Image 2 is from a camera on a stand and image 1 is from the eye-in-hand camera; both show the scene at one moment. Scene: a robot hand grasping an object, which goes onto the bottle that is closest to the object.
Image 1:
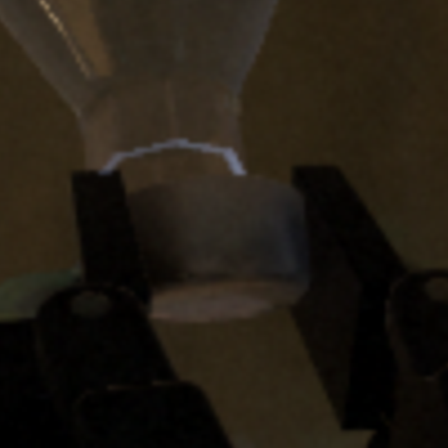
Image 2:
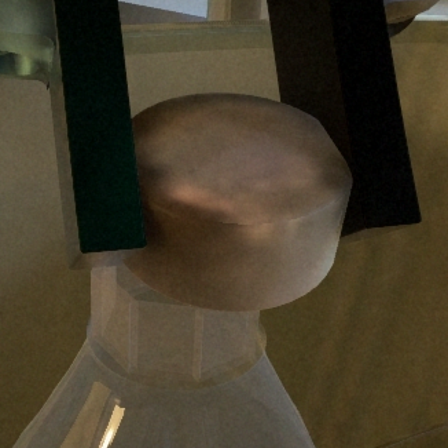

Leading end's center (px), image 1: (207, 205)
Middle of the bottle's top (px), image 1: (168, 182)
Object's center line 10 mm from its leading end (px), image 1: (212, 273)
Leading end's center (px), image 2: (221, 238)
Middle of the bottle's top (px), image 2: (178, 263)
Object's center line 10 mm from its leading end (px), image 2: (228, 174)
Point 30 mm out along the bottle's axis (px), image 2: (187, 37)
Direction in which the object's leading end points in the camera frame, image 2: [0.00, 0.80, 0.60]
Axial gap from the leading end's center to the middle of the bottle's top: 3.6 mm
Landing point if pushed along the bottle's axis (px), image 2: (219, 262)
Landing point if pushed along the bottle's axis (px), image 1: (204, 183)
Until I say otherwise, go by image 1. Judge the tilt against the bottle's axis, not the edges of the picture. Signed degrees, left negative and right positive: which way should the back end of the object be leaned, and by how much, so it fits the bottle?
+3°
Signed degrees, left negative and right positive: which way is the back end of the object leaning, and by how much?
-3°
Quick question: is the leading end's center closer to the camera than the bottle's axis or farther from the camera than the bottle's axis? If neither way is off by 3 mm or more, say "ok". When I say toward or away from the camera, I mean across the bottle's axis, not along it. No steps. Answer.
ok
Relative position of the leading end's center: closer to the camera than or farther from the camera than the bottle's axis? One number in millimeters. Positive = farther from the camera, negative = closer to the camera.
1.6
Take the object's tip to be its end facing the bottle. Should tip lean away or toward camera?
away
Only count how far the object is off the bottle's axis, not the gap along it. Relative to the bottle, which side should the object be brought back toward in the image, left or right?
Left
